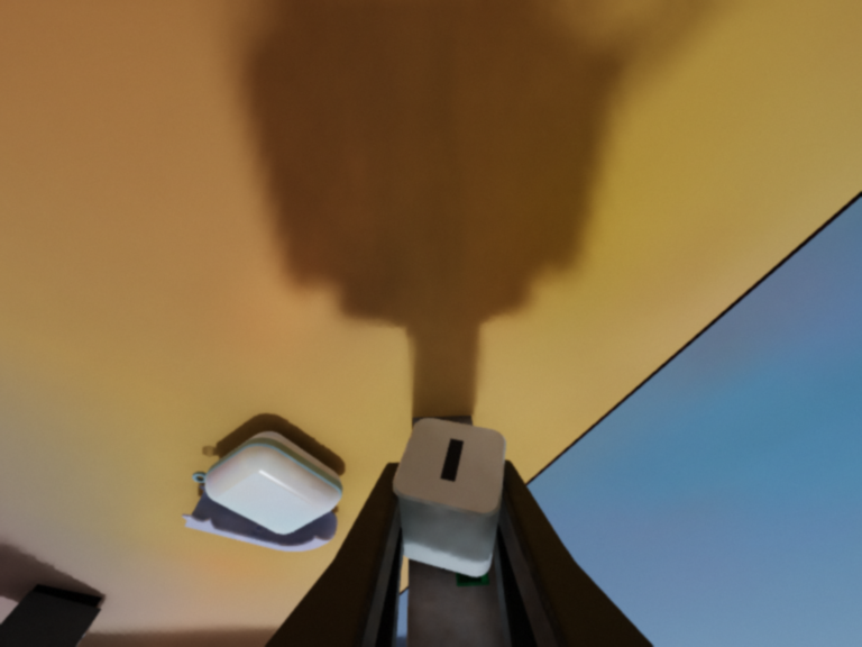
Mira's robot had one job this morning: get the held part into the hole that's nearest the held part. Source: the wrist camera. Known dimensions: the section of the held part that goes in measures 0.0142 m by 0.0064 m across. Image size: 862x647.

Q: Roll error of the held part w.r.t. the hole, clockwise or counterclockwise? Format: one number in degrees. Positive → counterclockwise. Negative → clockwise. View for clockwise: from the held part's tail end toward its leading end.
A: -17
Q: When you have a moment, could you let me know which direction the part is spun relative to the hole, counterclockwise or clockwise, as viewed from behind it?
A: Clockwise
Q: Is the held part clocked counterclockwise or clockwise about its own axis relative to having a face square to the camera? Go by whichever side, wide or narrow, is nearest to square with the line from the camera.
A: clockwise
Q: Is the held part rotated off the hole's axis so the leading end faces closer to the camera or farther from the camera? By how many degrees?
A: 1 deg farther
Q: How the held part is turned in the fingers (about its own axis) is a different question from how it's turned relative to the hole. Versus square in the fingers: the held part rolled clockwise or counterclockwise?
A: clockwise
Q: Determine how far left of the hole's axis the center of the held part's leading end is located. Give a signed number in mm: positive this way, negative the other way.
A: 6.6
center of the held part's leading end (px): (448, 549)
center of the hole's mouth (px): (469, 552)
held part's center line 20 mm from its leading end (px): (450, 513)
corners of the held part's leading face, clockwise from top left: (445, 525), (460, 530), (452, 576), (435, 571)
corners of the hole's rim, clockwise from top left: (453, 526), (479, 525), (487, 581), (458, 583)
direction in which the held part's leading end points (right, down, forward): [0.00, 0.86, 0.51]
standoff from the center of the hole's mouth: 1.0 mm
